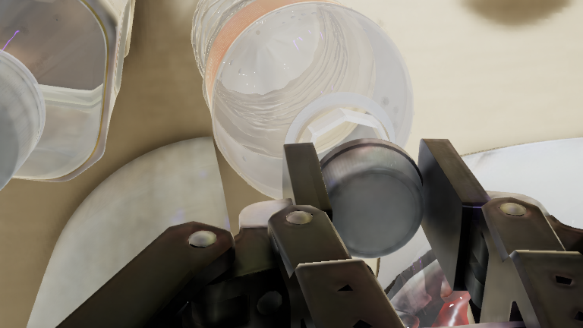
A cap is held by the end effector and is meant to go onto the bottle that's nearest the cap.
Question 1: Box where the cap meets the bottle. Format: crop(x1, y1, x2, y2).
crop(240, 60, 460, 280)
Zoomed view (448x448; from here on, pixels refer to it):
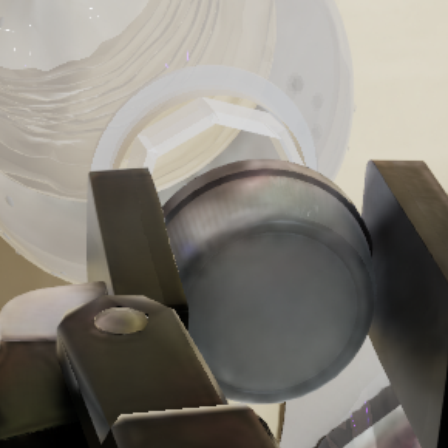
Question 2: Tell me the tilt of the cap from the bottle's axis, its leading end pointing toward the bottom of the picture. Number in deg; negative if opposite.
-4
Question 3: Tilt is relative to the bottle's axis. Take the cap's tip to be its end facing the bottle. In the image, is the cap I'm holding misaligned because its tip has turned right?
Yes
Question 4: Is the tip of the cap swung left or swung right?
It's swung right.
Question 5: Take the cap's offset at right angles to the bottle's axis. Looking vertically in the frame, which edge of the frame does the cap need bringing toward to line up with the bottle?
The top edge
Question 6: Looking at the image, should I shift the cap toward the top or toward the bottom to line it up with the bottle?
Shift it toward the top of the image.
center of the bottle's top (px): (222, 206)
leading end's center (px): (254, 269)
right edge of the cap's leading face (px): (372, 266)
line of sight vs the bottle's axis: 25°
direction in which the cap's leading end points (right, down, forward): [-0.08, -0.42, 0.91]
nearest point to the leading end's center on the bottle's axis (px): (231, 218)
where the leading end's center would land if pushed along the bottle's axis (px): (244, 256)
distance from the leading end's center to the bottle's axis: 7.8 mm
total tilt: 7°
